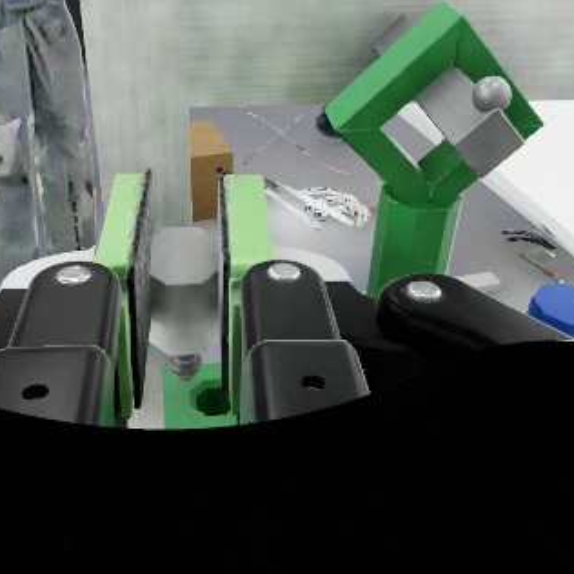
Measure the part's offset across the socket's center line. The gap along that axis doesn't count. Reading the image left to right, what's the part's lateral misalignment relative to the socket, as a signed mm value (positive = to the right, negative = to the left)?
-7 mm

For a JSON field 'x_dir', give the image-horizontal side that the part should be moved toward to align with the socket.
right

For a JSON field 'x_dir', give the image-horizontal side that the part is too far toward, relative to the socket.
left

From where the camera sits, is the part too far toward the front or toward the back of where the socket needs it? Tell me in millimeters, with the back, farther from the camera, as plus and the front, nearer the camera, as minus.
-1 mm

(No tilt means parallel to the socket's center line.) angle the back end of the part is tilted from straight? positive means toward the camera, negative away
+10°
